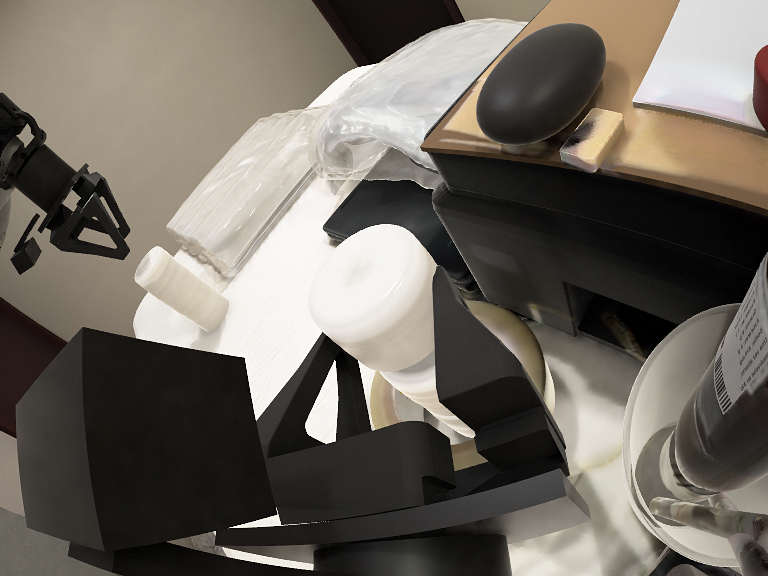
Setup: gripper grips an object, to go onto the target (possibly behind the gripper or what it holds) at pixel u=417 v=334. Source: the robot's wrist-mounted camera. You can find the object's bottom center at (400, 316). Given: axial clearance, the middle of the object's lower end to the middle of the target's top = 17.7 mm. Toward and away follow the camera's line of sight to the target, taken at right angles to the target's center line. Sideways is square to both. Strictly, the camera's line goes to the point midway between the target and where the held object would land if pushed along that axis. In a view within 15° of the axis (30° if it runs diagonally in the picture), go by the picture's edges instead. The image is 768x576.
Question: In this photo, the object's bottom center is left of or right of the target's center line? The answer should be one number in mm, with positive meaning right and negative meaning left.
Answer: 0.1

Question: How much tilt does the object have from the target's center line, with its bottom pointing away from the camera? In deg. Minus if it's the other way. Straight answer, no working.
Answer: -3.7
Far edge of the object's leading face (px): (374, 289)
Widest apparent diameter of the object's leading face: 120 px
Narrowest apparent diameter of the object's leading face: 85 px
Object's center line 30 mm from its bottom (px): (362, 277)
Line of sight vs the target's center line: 38.2°
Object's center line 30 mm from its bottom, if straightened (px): (365, 279)
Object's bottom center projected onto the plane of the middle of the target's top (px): (417, 334)
